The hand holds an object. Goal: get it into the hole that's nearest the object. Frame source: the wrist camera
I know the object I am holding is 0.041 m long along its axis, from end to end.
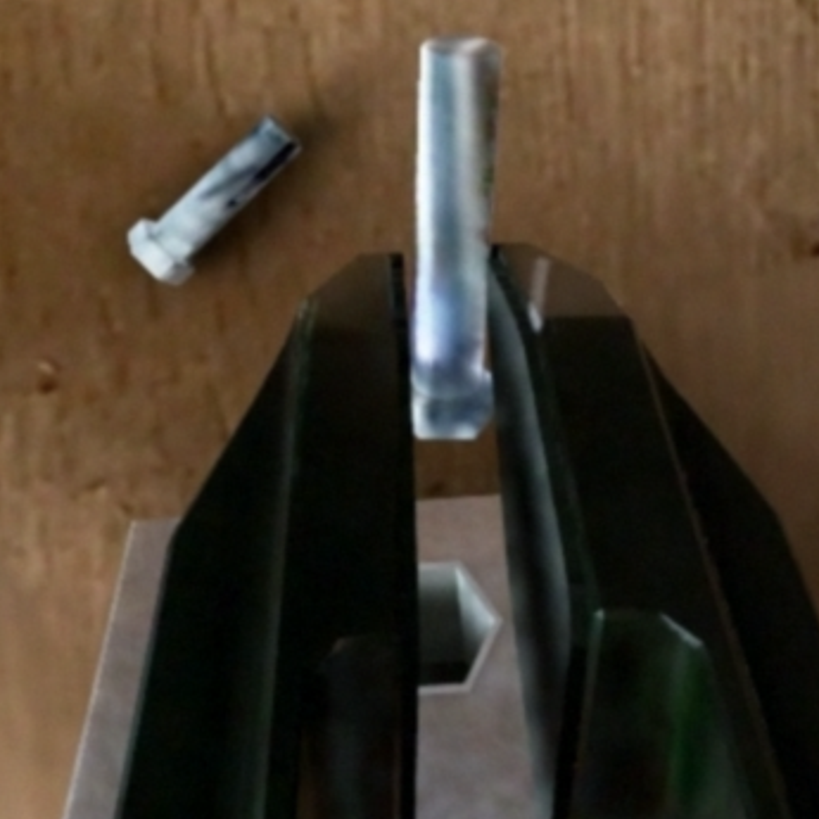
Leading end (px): [444, 411]
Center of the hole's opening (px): [426, 625]
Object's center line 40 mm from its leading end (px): [463, 51]
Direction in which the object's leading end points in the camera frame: [-0.03, 0.92, 0.39]
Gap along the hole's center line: 35 mm
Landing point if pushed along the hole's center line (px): [461, 601]
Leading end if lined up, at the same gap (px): [402, 435]

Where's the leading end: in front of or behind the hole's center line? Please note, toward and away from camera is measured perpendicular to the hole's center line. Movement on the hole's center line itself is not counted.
Behind

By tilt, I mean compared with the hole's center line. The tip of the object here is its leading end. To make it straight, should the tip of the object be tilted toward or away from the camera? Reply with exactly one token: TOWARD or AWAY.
AWAY

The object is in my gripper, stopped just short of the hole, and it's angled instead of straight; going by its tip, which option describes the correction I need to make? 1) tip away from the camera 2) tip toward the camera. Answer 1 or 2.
1

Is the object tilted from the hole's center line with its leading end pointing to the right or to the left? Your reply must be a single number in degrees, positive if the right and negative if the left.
-7
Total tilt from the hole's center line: 14°
